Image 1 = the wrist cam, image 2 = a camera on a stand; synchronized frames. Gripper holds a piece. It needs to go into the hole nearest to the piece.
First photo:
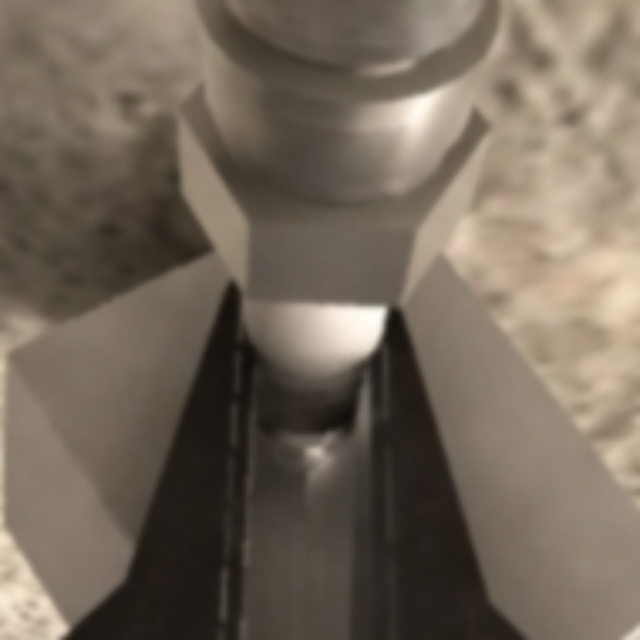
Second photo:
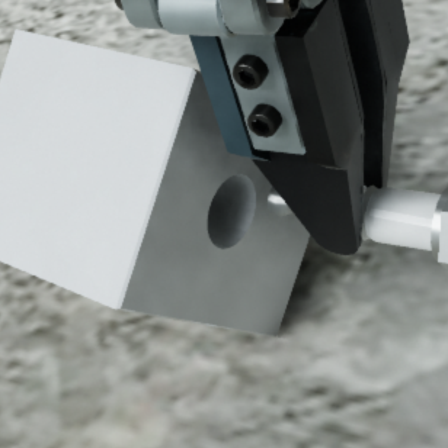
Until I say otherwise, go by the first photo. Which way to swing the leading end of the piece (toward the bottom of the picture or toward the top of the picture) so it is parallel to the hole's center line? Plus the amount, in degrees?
Up, 1°

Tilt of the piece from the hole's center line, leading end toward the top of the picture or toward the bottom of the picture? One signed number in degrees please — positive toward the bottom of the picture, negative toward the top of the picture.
1

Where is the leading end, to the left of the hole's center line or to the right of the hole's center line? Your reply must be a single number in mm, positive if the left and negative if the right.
8.7

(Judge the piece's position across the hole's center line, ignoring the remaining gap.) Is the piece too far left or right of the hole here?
left

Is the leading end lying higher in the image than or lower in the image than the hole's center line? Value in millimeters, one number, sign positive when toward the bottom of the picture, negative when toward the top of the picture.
-3.5

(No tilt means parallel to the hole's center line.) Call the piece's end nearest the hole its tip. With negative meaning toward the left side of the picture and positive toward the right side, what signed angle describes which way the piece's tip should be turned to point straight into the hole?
-11°
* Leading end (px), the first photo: [300, 443]
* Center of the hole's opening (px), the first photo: [383, 501]
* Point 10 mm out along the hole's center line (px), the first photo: [418, 459]
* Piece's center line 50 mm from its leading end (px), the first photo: [343, 44]
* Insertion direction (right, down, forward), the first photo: [-0.27, 0.43, 0.86]
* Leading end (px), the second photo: [273, 198]
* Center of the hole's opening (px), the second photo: [232, 211]
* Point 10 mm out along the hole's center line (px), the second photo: [273, 224]
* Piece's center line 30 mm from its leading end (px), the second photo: [422, 220]
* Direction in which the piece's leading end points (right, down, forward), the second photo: [-0.81, -0.16, 0.56]
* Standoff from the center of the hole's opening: 2.9 mm
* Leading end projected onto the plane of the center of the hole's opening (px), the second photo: [262, 195]
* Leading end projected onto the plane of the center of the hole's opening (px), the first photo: [292, 456]
